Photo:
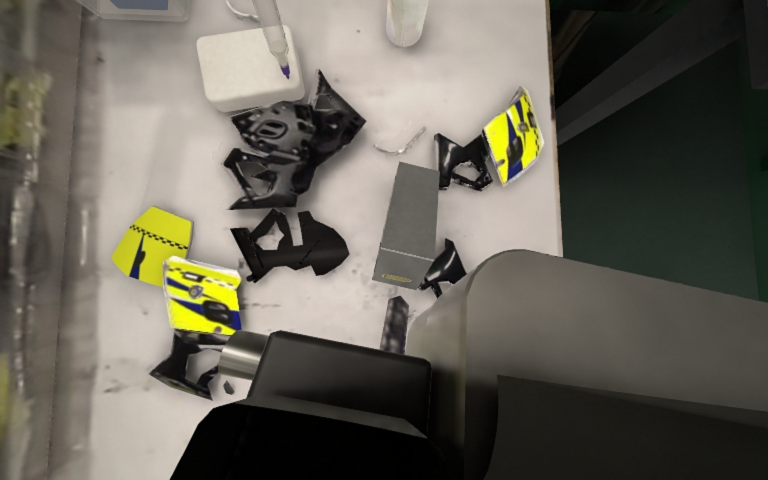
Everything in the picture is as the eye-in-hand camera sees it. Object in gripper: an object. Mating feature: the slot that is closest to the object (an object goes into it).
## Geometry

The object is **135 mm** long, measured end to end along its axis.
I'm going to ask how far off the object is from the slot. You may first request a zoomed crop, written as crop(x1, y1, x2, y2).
crop(330, 240, 440, 350)
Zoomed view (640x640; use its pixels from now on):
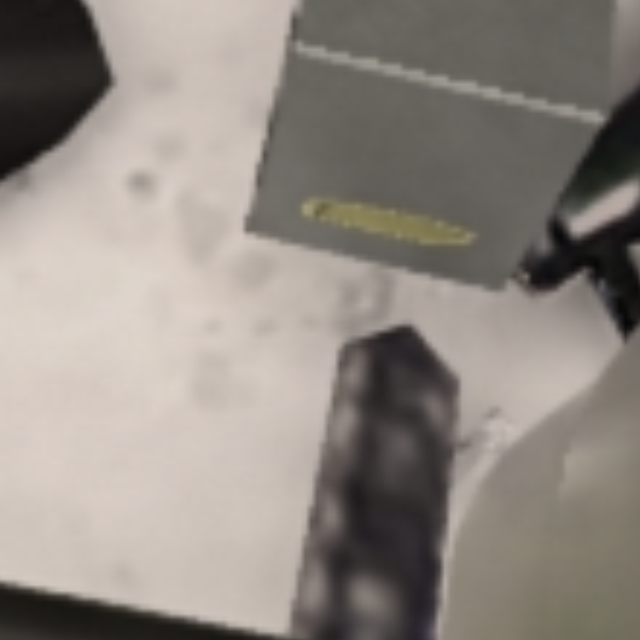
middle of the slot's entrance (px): [389, 222]
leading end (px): [401, 323]
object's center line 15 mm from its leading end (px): [380, 483]
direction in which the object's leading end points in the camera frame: [0.15, -0.83, 0.54]
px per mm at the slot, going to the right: 11.4
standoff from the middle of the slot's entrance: 0.3 cm
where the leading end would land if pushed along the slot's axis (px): [405, 295]
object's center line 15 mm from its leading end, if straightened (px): [378, 479]

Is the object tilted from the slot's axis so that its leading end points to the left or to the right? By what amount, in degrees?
1° left

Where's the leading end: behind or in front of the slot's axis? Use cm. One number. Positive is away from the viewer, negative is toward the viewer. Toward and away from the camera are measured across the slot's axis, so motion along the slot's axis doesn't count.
+1.3

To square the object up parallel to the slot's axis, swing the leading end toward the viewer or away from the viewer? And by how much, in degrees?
4° away

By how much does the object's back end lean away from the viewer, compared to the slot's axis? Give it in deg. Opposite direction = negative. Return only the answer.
+4

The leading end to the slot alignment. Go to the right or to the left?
left

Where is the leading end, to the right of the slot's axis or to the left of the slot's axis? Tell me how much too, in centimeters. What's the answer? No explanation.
0.2 cm right
